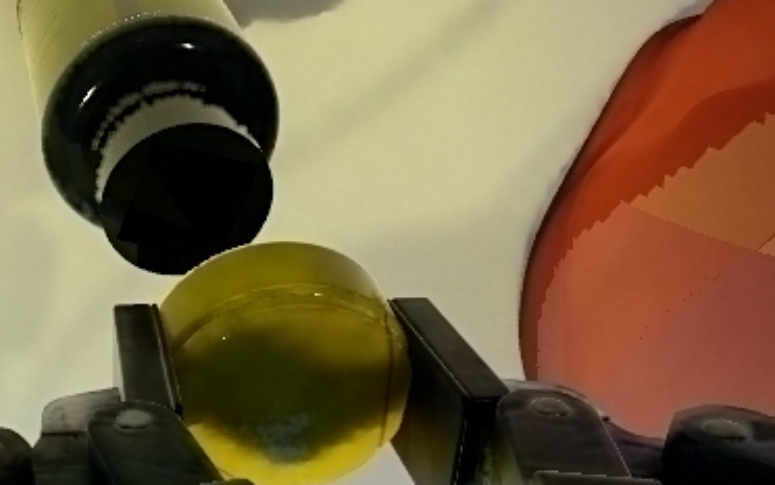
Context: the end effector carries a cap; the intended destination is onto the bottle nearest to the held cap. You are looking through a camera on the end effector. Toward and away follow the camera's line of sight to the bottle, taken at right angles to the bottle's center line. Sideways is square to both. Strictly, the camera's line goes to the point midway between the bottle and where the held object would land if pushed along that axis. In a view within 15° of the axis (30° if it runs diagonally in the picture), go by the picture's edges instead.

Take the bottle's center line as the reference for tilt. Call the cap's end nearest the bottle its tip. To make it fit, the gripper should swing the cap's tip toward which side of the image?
Left
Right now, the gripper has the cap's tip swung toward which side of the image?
Right
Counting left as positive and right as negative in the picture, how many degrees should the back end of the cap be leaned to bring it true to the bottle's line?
-4°
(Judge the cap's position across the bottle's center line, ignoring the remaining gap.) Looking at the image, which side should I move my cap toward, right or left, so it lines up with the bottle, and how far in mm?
Left, 3.9 mm
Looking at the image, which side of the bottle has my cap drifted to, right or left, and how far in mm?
Right, 3.9 mm
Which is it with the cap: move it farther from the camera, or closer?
Move it closer to the camera, 9.6 mm.
